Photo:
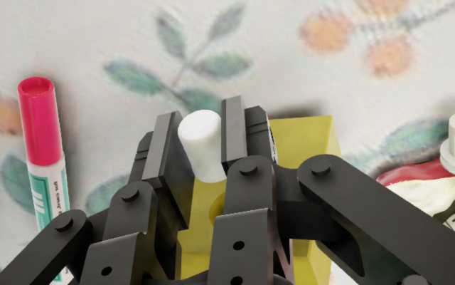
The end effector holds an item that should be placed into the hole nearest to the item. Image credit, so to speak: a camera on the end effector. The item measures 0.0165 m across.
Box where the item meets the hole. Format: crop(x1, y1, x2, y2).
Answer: crop(140, 85, 340, 285)
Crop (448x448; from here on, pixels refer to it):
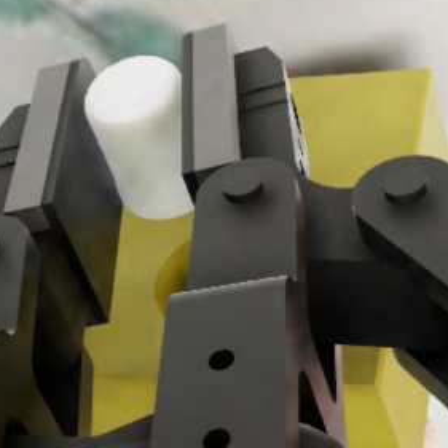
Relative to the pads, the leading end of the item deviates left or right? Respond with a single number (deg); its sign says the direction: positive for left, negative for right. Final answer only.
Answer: 0
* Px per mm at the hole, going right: 6.2
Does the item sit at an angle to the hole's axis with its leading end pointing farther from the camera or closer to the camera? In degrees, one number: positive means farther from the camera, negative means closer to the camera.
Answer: 3
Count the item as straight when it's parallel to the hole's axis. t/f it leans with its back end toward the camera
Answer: true
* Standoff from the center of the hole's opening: 20.2 mm
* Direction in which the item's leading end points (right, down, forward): [0.28, 0.68, 0.67]
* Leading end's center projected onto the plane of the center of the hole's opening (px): (210, 262)
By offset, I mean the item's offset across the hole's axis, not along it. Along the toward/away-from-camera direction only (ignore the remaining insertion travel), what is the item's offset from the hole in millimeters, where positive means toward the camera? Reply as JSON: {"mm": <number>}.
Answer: {"mm": -3.6}
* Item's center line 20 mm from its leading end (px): (129, 85)
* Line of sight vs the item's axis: 46 degrees
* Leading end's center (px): (171, 178)
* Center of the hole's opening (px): (216, 277)
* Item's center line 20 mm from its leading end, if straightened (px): (126, 81)
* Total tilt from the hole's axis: 4 degrees
